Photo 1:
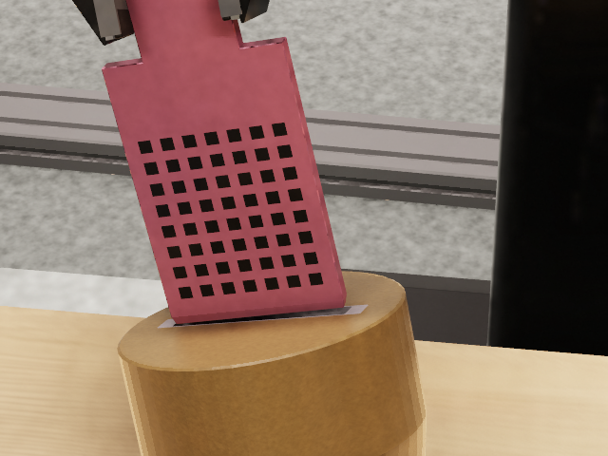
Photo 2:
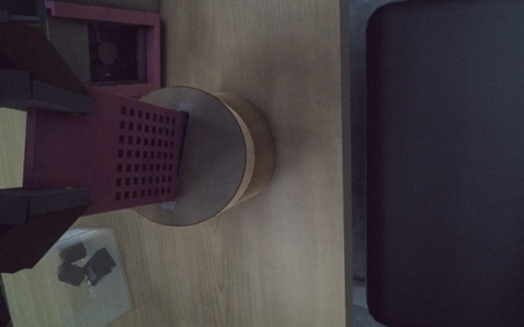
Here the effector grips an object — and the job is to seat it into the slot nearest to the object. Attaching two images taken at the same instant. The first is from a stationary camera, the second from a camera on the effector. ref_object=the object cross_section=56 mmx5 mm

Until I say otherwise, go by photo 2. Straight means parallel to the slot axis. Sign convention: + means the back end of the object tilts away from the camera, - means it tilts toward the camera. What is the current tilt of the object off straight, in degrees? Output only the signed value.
+10
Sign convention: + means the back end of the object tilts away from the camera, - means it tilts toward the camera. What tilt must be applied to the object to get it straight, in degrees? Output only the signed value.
-10
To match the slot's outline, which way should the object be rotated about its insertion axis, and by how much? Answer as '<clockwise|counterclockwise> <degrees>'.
clockwise 6
